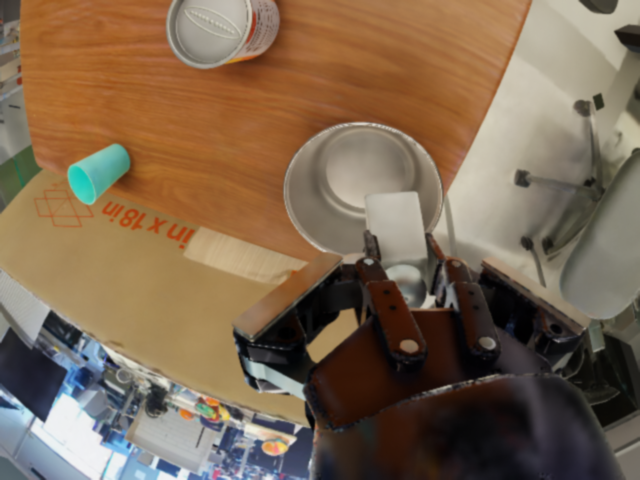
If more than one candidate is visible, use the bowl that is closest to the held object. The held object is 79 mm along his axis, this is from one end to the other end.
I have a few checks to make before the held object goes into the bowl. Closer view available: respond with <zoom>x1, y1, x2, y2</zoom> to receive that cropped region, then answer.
<zoom>170, 50, 560, 440</zoom>
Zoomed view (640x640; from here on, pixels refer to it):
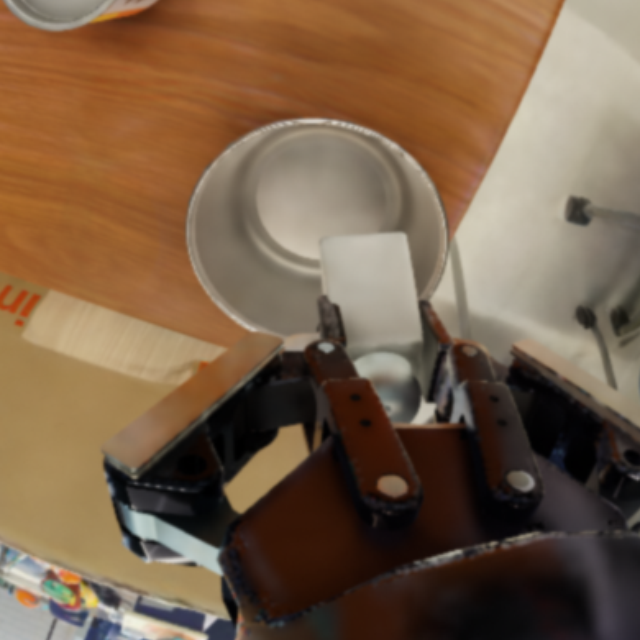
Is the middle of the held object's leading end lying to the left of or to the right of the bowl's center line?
Right
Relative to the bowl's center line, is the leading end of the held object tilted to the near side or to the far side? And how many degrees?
Near side, 6 degrees
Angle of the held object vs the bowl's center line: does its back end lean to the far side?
Yes
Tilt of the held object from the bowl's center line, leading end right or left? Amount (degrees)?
Left, 6 degrees
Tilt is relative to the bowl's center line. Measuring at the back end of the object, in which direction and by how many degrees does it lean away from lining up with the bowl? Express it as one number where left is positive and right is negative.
-6°
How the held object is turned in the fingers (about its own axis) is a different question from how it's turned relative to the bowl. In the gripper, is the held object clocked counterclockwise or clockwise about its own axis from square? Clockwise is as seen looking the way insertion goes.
Counterclockwise
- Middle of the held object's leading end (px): (363, 267)
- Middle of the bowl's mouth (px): (315, 250)
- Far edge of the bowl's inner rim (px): (312, 346)
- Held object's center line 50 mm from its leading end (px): (376, 357)
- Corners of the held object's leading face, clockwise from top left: (318, 235), (406, 230), (402, 296), (323, 301)
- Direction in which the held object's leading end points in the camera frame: [0.08, -0.69, 0.72]
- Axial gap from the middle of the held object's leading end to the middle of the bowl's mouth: 11.5 mm
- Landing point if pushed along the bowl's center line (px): (362, 253)
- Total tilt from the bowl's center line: 8 degrees
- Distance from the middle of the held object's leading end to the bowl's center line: 21.1 mm
